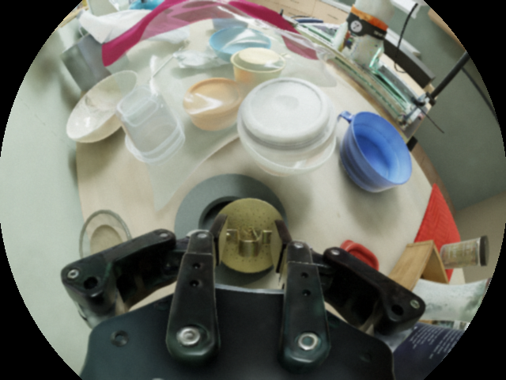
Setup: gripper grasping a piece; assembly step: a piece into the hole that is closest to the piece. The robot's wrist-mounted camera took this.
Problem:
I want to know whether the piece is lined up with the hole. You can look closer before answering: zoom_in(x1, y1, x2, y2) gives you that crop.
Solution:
zoom_in(160, 160, 320, 320)
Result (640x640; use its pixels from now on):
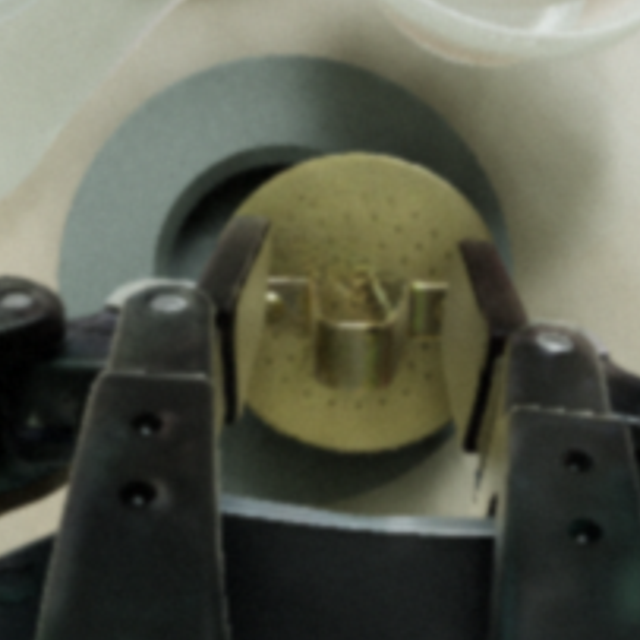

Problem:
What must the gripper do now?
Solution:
Swing the piece's top 14° toward the top of the picture, pivoting on its leading end. Shift the piece 16 mm to the left and 9 mm toward the top of the picture. Then push it straight in.
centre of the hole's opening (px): (281, 271)
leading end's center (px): (357, 307)
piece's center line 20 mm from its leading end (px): (359, 327)

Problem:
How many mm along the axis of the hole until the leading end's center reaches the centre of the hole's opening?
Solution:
Hard to tell from nearly end-on: about 12 to 29 mm. A look from the side would settle it.
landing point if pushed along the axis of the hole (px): (351, 314)
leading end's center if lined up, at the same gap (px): (275, 257)
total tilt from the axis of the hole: 14°
